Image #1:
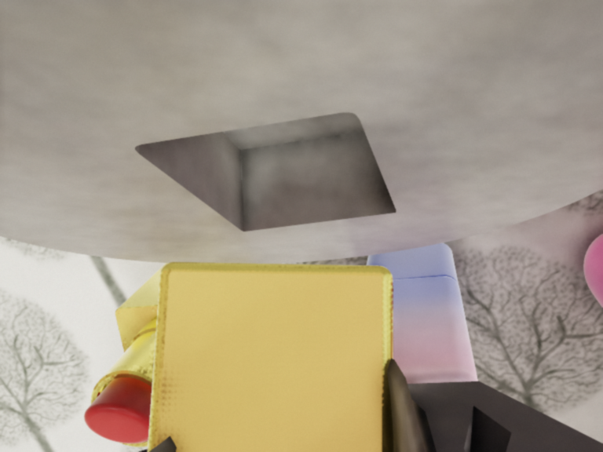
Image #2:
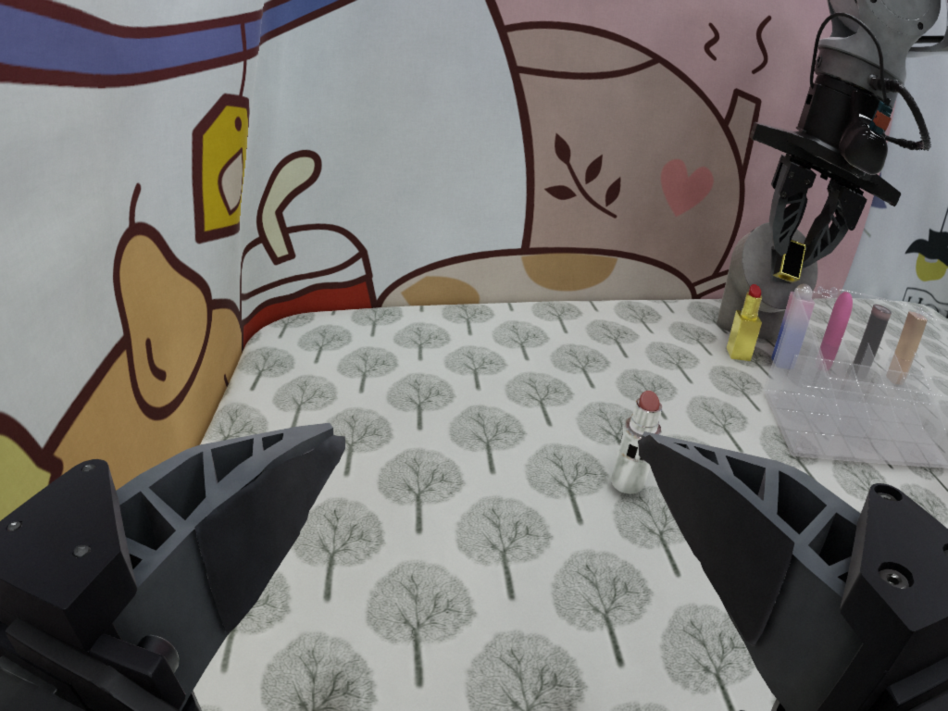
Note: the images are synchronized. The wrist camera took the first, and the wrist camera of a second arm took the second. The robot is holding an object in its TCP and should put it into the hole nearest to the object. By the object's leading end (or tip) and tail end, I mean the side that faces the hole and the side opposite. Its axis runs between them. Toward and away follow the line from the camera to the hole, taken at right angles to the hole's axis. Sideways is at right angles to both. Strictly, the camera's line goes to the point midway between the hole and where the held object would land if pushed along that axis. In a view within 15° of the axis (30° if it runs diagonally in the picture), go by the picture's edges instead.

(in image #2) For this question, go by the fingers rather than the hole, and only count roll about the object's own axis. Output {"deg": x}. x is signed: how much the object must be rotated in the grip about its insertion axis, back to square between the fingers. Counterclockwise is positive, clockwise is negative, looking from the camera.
{"deg": -2}
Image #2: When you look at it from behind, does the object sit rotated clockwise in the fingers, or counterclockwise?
counterclockwise
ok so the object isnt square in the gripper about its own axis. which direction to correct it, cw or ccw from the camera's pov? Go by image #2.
cw
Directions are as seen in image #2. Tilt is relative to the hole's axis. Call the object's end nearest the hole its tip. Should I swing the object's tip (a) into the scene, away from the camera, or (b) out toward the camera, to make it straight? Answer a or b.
b
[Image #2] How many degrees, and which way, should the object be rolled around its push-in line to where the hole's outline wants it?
12° counterclockwise.
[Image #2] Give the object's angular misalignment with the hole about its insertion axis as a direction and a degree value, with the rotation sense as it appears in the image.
clockwise 12 deg
